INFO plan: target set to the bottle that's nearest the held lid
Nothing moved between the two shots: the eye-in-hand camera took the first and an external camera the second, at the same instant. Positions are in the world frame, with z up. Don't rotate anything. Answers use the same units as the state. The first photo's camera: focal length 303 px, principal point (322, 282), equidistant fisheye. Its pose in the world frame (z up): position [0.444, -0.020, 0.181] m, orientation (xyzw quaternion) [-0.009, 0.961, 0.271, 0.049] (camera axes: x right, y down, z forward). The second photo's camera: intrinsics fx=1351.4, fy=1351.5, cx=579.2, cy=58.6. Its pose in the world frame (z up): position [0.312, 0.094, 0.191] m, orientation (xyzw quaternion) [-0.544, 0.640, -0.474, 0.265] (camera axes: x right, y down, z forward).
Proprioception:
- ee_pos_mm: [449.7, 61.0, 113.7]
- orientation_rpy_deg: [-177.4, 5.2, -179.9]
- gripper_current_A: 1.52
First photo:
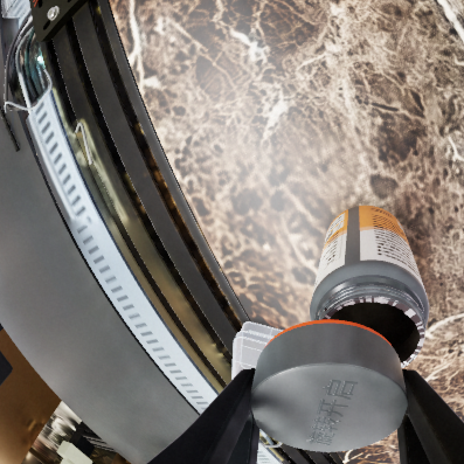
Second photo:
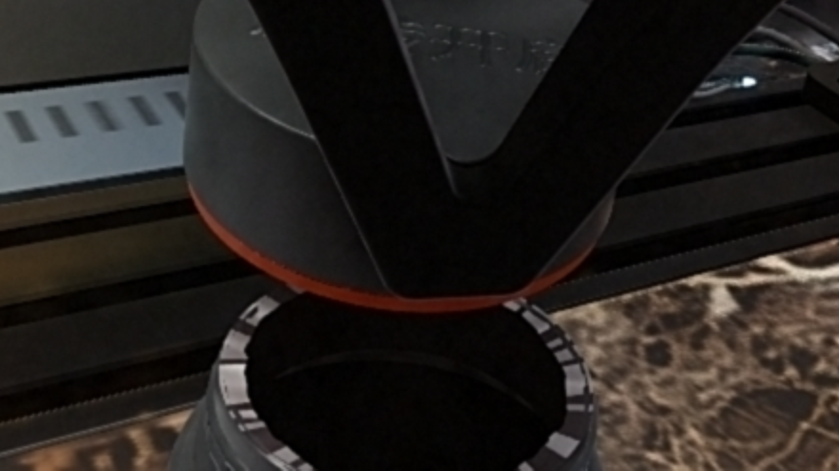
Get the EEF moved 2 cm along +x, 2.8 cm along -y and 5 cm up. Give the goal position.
[469.7, 33.0, 163.7]

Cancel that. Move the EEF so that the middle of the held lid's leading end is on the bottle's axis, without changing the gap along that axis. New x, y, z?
[434.5, 60.2, 113.7]
